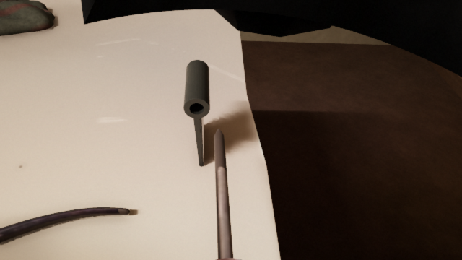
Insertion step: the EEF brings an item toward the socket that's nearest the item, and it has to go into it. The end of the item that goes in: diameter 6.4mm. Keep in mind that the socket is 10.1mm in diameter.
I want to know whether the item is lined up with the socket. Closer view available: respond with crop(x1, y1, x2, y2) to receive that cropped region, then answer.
crop(160, 80, 260, 180)
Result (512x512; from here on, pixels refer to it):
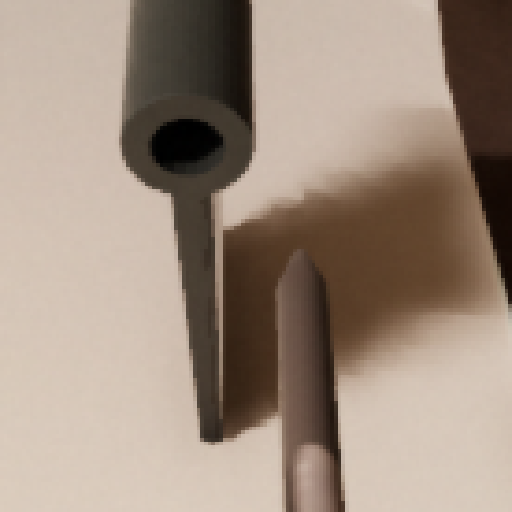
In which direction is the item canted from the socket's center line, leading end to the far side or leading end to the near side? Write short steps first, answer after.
If it were straight, the item would be seen about 44° from end-on
It's seen about 36° from end-on
Its rear end leans 44 - 36 = 8° to the near side, so its leading end points to the far side
=> far side
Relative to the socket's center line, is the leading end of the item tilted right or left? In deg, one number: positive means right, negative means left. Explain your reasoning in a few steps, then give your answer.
Leading end at (300, 253)
30 mm back along its center line: (308, 408)
If it were straight, that would be at (309, 435)
The difference has a component of 1.7 px left
At about 8.79 px/mm, that's 1.7 / 8.79 = 0.2 mm
Its rear end leans asin(0.2 / 30) = 0° that way
=> 0
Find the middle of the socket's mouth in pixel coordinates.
(187, 147)
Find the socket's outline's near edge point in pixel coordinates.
(186, 118)
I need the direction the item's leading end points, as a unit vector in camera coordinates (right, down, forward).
[-0.06, -0.59, 0.81]
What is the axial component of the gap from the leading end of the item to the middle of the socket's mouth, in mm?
19.7
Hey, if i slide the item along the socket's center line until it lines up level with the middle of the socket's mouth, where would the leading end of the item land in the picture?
(295, 153)
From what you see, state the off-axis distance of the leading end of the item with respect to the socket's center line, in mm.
14.7
